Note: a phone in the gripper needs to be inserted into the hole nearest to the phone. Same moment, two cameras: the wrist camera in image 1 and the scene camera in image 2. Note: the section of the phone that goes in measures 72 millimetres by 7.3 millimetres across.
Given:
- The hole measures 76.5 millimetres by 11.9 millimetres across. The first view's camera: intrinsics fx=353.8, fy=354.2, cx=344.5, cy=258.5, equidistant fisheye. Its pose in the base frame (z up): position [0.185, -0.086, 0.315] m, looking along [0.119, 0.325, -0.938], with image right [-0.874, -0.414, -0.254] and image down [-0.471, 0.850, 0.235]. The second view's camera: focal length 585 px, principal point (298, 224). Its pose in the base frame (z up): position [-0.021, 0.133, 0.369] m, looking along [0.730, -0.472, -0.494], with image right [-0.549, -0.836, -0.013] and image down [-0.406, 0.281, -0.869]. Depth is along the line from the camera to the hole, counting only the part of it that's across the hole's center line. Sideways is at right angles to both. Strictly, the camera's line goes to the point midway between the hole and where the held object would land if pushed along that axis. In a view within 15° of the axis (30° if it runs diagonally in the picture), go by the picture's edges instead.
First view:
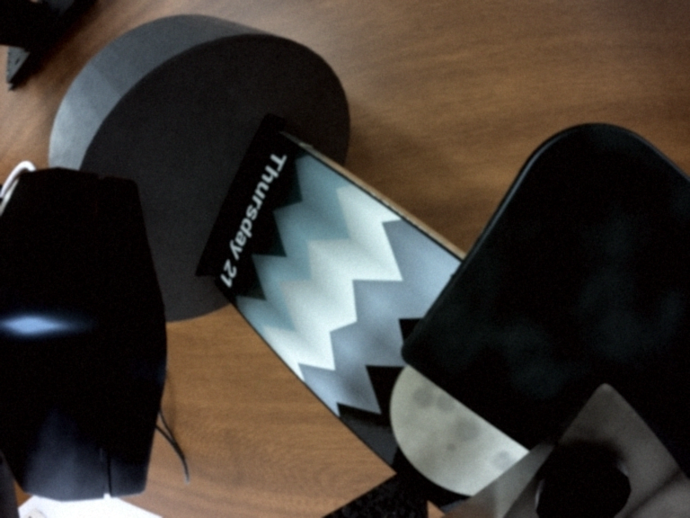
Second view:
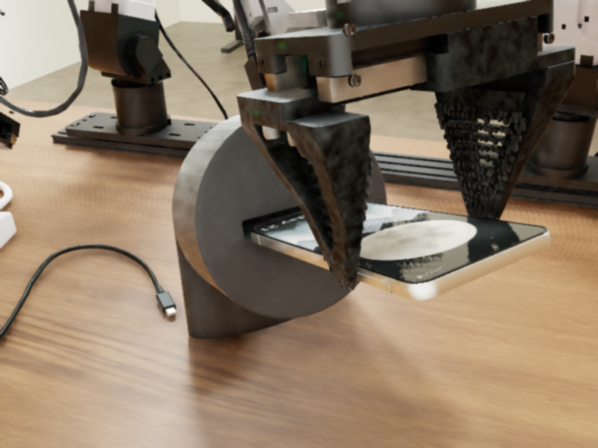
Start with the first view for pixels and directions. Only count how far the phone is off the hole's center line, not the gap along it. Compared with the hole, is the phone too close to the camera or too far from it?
Too far

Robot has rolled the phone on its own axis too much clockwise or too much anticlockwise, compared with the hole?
anticlockwise

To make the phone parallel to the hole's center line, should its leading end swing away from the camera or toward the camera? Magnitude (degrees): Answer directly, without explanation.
1 deg toward

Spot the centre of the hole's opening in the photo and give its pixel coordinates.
(235, 202)

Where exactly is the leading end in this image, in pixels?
(240, 206)

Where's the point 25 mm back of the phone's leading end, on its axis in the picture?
(276, 241)

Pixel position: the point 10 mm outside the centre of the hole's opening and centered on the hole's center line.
(249, 215)

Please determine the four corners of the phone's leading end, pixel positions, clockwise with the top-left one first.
(265, 132), (278, 135), (222, 269), (209, 270)

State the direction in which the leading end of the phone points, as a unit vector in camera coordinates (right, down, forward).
[-0.70, -0.59, 0.40]

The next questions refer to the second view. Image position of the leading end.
(299, 219)

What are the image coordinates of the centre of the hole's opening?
(298, 215)

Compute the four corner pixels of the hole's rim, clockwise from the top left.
(241, 221), (349, 192), (351, 210), (244, 239)

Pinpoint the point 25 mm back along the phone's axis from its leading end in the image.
(317, 223)

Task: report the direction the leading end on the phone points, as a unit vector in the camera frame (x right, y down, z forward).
[-0.44, -0.11, 0.89]

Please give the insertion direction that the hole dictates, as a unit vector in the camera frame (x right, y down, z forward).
[-0.44, -0.13, 0.89]

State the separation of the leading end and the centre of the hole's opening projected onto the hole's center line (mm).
2

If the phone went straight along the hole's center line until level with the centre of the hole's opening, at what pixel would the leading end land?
(298, 218)

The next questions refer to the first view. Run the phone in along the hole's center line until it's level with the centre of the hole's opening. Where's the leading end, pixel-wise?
(238, 204)

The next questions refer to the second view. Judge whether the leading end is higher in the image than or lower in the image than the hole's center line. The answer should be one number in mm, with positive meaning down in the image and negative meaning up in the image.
2

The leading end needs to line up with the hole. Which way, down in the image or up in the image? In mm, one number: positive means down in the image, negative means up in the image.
-2
